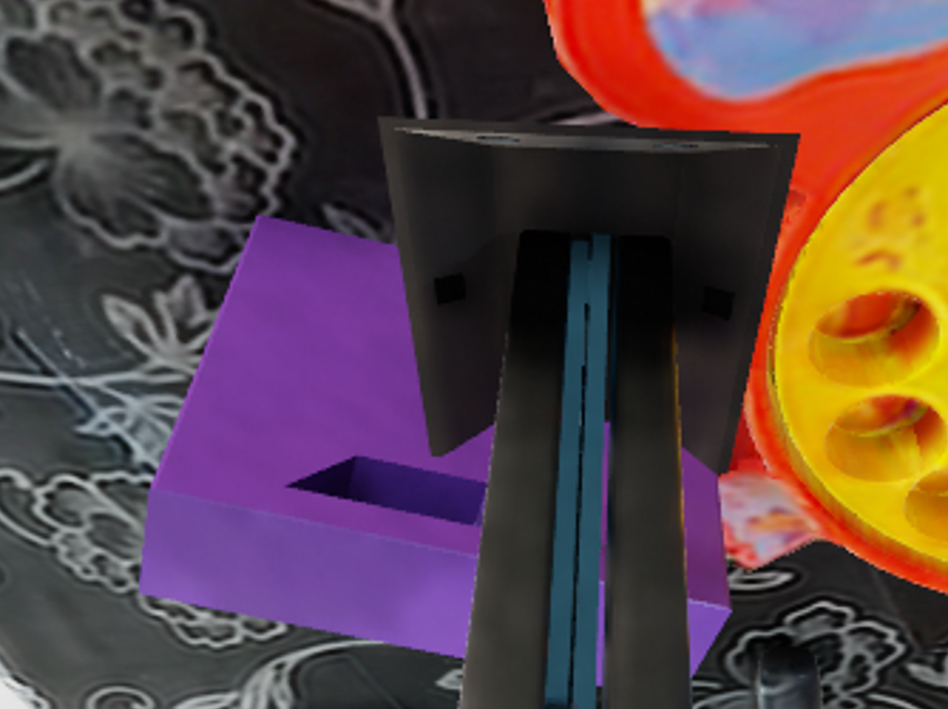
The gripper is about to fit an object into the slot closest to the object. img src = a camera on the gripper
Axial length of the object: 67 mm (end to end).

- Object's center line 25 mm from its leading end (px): (581, 337)
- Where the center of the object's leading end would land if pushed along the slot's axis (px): (530, 557)
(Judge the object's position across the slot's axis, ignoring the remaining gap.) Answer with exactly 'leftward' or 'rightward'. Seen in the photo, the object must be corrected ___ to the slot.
leftward
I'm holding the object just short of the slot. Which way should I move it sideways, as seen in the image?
Left.
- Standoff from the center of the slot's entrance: 27.8 mm
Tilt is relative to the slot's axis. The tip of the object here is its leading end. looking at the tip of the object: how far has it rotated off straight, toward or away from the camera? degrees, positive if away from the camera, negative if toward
+15°
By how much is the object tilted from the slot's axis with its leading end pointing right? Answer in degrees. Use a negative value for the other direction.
12
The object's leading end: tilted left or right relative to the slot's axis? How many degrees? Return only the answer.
12° right
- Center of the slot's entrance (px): (420, 491)
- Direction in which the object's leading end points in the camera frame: [0.03, 0.68, 0.73]
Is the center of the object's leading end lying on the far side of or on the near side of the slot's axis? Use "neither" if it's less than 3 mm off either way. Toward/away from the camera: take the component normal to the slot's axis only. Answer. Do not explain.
Near side
